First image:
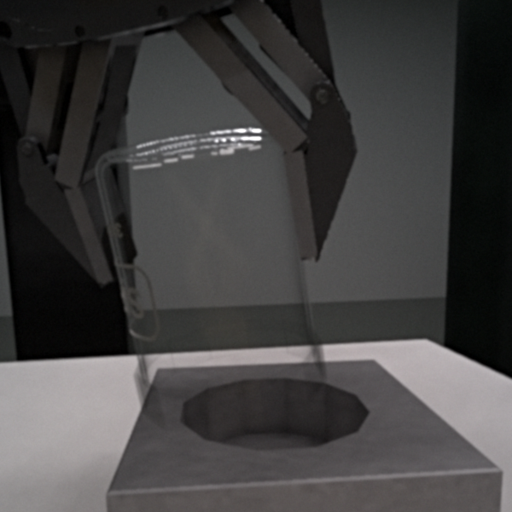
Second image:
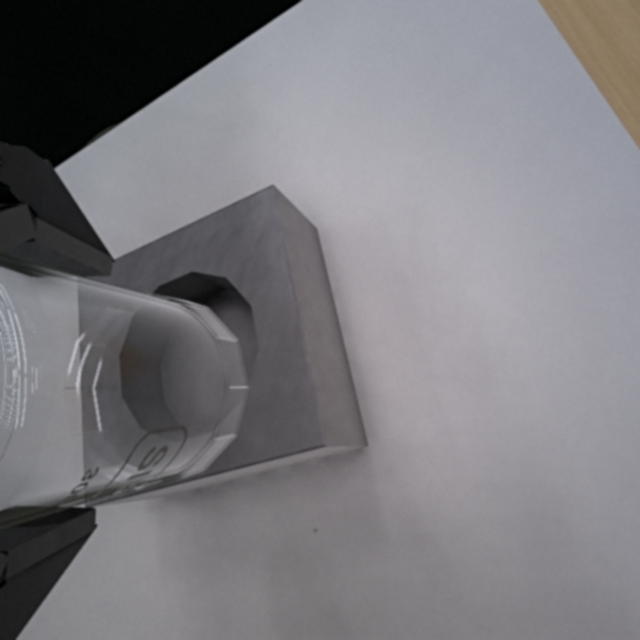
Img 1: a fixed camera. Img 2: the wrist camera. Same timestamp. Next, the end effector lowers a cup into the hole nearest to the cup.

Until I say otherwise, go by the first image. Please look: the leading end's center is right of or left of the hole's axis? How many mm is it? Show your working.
Leading end at (234, 386), hole at (273, 407)
Gap along the axis ≈ 8.4 mm
Pushed straight in, it lands at (235, 405)
Its miss has a component of 38.5 px left
Scale that way ≈ 2.41 px/mm
Offset = 38.5 / 2.41 = 16.0 mm
Answer: left, 16.0 mm
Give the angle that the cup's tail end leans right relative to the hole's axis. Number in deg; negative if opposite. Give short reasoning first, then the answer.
Leading end at (234, 386)
50 mm back along its center line: (214, 269)
If it were straight, that would be at (231, 266)
The difference has a component of 16.8 px left
At about 2.53 px/mm, that's 16.8 / 2.53 = 6.6 mm
Its tail end leans asin(6.6 / 50) = 8° that way, so its leading end points right
Answer: -8
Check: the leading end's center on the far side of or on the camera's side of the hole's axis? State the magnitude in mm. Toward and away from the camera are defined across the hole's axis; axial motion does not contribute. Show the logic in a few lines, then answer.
The first image: leading end at (234, 386), hole at (273, 407)
The second image: leading end at (166, 387), hole at (183, 353)
Let g be the gap along the axis, d the offset away from the first image's camera, and s the offset to the right in the first image
s ≈ -16.0 mm
In the first image it looks 8.7 mm out along the axis: 0.93 g + 0.37 d + 0.02 s = 8.7
In the second image it looks 2.6 mm out along the axis: 0.66 g + 0.68 d + 0.32 s = 2.6
Solving: g = 8.4 mm, d = 3.2 mm
Answer: far side, 3.2 mm
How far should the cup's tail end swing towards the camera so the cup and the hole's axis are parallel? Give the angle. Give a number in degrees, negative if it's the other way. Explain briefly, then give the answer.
If it were straight, the cup would be seen about 71° from end-on
It's seen about 66° from end-on
Its tail end leans 71 - 66 = 5° towards the camera, so its leading end points away from the camera
Answer: -5
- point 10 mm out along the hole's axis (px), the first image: (273, 384)
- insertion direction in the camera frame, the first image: [0.02, 0.99, 0.15]
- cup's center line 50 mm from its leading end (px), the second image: (74, 388)
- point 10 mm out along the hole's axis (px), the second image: (168, 349)
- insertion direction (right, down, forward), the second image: [0.40, 0.24, 0.89]
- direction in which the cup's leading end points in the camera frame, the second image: [0.29, 0.13, 0.95]
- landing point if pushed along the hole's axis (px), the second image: (179, 389)
